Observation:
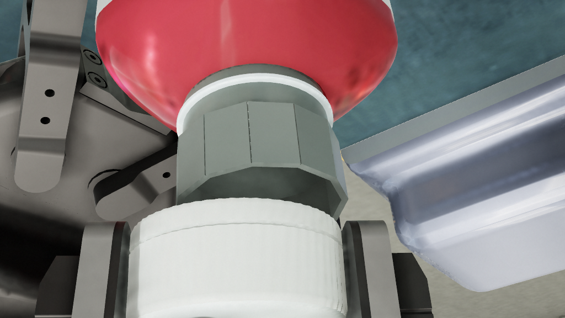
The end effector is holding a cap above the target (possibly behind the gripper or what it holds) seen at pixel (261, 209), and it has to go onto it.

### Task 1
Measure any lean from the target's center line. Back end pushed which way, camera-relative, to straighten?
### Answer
Toward the camera.
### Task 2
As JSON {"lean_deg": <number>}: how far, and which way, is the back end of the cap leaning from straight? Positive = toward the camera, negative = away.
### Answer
{"lean_deg": -7.2}
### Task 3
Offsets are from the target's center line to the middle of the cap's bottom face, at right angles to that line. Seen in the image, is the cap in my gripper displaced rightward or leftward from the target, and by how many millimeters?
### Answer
Leftward, 5.2 mm
